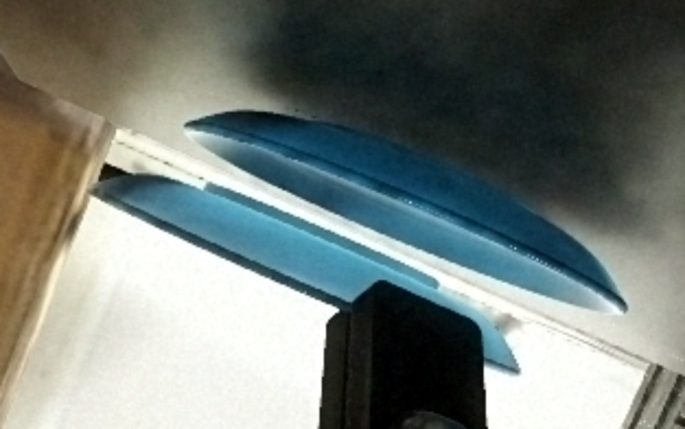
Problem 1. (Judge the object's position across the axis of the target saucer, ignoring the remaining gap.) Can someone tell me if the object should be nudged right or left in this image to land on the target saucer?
It should be nudged right.
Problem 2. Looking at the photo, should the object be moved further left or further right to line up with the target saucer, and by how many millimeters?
Further right, 14 mm
